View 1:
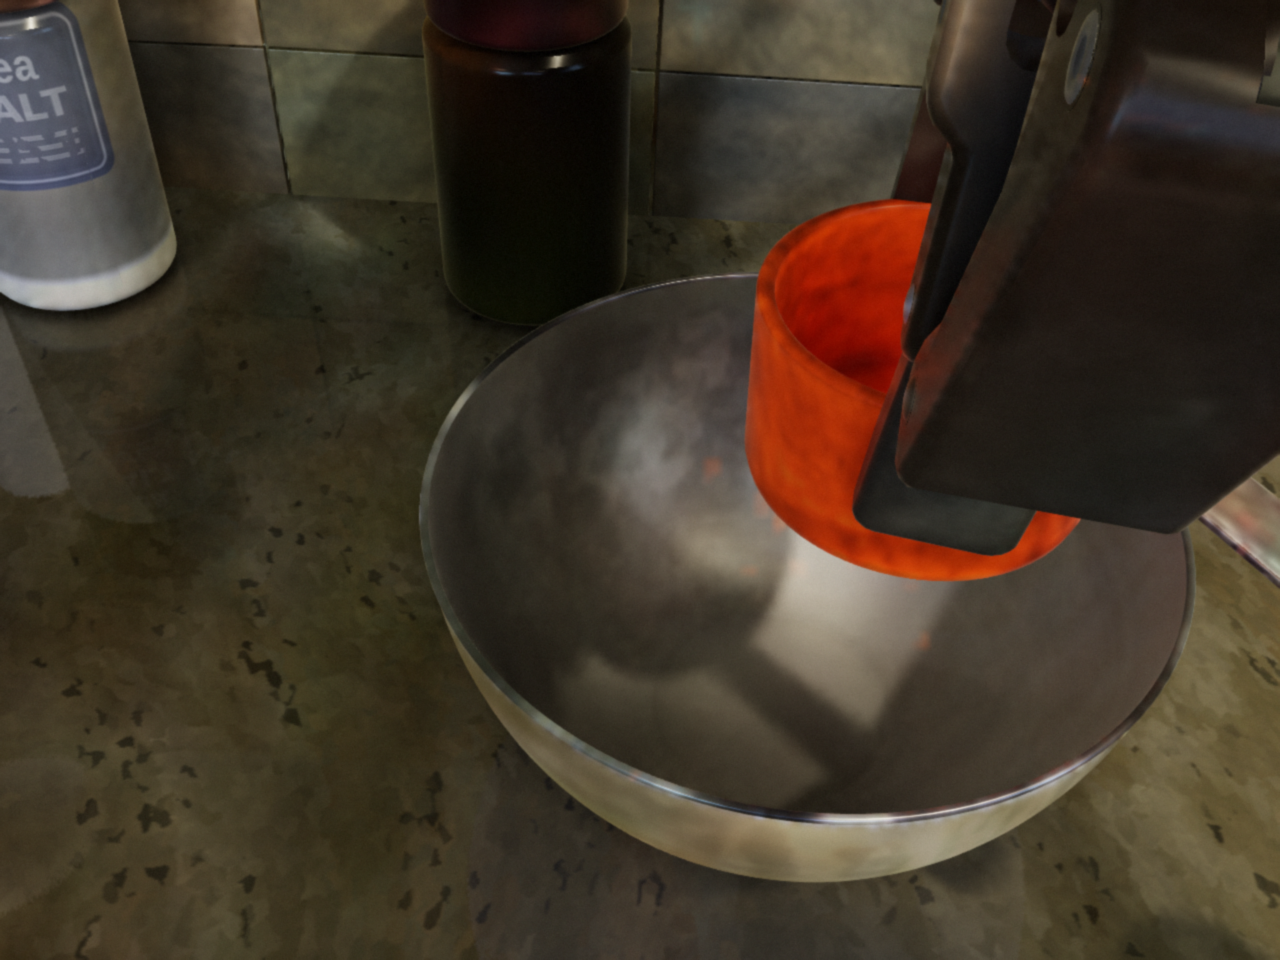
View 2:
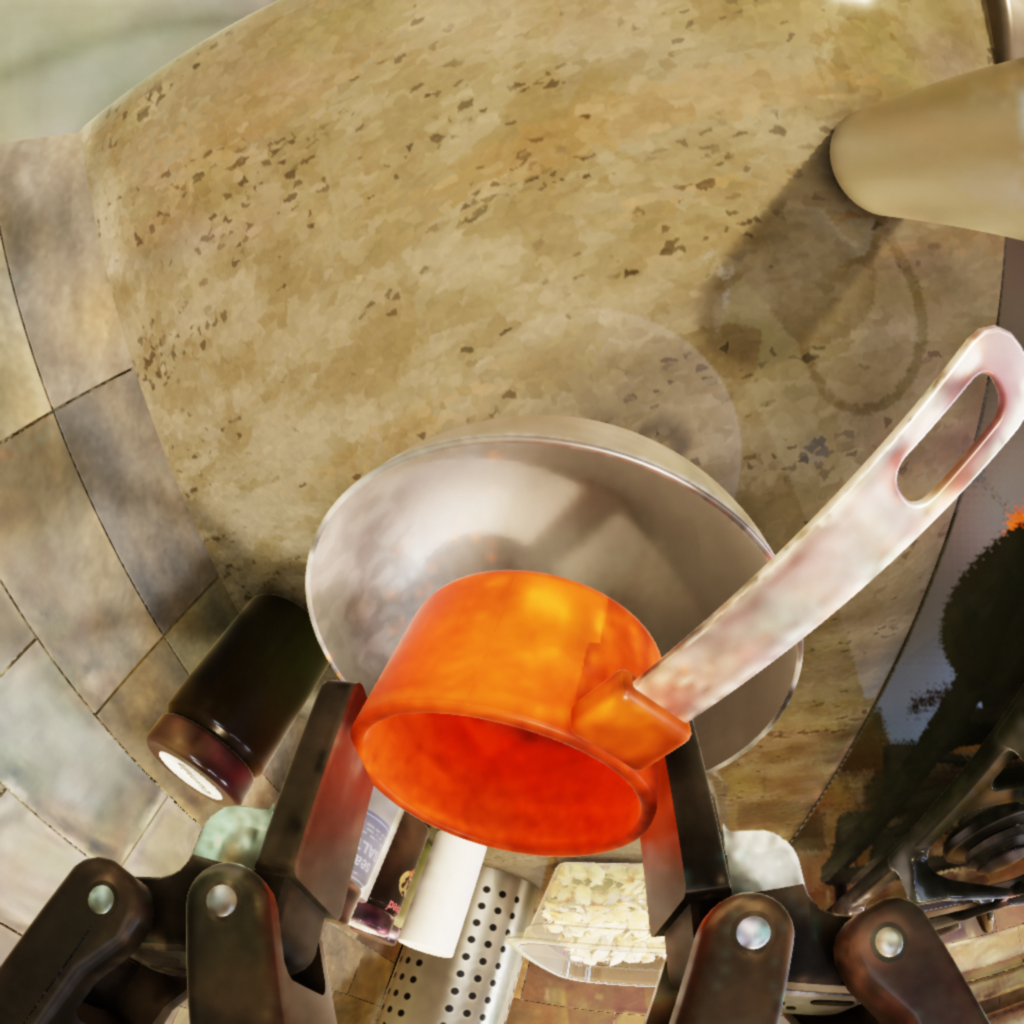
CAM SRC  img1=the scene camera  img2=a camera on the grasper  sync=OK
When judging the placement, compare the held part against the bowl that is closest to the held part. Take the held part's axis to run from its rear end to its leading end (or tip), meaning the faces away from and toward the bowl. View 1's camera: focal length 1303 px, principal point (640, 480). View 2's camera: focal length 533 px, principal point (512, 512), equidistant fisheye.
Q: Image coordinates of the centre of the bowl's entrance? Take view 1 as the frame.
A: (802, 488)

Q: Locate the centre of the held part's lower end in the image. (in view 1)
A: (911, 468)

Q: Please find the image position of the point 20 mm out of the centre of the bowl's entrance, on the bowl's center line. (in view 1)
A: (817, 392)

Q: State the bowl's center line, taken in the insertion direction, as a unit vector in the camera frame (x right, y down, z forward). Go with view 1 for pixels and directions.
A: [-0.03, 0.72, 0.69]

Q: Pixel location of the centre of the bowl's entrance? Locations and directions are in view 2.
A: (537, 677)

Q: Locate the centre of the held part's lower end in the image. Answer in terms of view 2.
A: (536, 660)

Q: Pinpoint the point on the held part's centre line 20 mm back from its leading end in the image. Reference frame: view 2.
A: (512, 741)

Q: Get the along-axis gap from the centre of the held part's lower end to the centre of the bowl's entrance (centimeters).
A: 0.86

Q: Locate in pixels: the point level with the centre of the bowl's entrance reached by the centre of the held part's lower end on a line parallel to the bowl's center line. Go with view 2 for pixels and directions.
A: (544, 631)

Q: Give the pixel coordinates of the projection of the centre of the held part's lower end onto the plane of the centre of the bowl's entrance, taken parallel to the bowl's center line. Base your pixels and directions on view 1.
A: (902, 507)

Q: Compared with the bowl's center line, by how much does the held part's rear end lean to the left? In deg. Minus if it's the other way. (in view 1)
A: 1

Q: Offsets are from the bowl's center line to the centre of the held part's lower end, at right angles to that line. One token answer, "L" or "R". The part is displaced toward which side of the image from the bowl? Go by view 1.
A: R

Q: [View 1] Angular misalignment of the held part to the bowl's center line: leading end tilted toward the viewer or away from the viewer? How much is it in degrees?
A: 1° toward
